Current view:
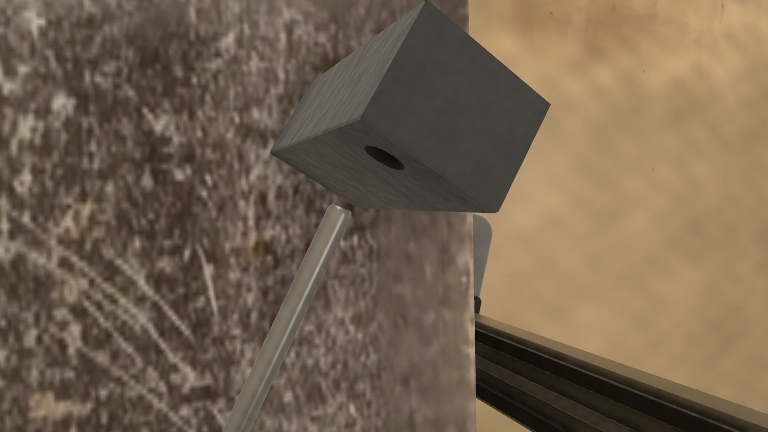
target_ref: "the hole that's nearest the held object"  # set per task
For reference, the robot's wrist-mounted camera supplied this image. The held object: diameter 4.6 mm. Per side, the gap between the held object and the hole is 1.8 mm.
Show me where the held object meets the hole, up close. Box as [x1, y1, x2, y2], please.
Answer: [240, 80, 530, 370]
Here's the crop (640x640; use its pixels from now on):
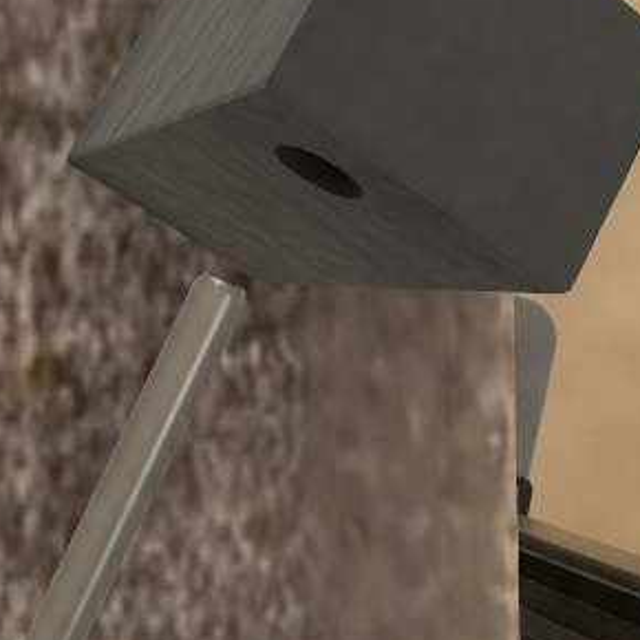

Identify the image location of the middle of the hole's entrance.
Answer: [318, 172]

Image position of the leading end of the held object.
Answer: [225, 280]

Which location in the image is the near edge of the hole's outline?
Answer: [326, 159]

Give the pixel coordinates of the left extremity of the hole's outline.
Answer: [273, 147]

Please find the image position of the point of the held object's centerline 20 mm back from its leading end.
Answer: [121, 499]

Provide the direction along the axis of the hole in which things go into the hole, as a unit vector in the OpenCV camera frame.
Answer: [0.46, -0.87, 0.18]

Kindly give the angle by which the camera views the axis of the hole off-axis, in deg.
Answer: 74°

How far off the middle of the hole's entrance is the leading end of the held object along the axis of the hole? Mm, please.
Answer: 11.0 mm

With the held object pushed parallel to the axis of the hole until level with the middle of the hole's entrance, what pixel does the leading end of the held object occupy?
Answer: [288, 166]

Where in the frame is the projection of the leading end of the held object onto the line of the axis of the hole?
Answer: [254, 290]

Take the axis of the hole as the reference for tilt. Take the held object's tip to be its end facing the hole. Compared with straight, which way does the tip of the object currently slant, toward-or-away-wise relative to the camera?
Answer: Toward the camera

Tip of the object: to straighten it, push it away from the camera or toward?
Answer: Away

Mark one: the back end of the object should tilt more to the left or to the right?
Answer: left

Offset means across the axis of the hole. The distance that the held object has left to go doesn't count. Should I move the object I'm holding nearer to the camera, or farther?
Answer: I should move it nearer.

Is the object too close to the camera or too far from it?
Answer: Too far
